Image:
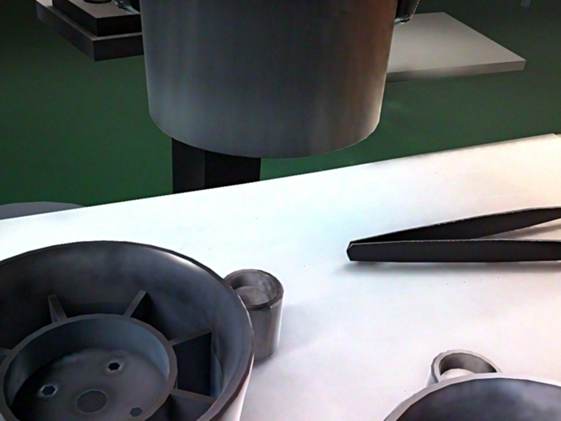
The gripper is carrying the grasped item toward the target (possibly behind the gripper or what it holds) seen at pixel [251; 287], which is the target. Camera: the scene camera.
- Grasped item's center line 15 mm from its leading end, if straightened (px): [269, 43]
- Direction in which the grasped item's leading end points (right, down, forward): [-0.04, 0.86, 0.51]
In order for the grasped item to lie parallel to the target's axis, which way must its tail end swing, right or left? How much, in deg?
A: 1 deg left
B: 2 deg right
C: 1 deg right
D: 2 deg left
B
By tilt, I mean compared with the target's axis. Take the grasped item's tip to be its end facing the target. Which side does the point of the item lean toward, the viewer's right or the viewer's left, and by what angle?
The viewer's right, 2°
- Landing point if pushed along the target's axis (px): [253, 283]
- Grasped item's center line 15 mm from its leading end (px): [267, 43]
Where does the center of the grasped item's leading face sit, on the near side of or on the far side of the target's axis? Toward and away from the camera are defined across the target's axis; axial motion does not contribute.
Far side
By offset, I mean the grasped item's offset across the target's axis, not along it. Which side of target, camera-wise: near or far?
Far.
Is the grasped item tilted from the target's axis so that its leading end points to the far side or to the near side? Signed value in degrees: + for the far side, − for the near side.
-1
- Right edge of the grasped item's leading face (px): [378, 113]
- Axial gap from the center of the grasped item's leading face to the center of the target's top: 51.0 mm
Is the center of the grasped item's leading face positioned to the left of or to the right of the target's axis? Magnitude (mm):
0.4 mm right
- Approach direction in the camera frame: [-0.08, 0.85, 0.52]
